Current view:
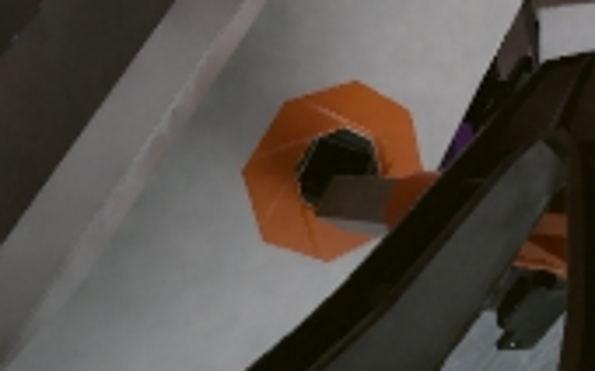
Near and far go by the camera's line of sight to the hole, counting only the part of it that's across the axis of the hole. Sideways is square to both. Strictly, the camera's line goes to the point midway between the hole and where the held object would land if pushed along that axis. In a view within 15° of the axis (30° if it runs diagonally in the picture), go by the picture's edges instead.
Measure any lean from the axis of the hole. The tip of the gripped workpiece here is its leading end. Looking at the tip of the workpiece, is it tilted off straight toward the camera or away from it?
Toward
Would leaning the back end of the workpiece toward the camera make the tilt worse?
No
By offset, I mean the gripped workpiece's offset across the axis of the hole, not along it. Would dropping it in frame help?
No
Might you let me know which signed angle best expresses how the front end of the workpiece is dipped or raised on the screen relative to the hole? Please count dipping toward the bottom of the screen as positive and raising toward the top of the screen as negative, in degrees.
+10.7°
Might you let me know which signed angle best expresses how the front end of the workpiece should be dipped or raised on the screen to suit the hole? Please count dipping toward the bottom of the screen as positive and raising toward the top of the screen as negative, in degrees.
-10.7°
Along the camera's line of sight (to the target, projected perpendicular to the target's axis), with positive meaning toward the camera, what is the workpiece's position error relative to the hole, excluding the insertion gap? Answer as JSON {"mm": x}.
{"mm": 1}
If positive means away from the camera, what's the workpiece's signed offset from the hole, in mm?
-1 mm
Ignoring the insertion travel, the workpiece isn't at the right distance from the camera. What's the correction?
Move it farther from the camera.
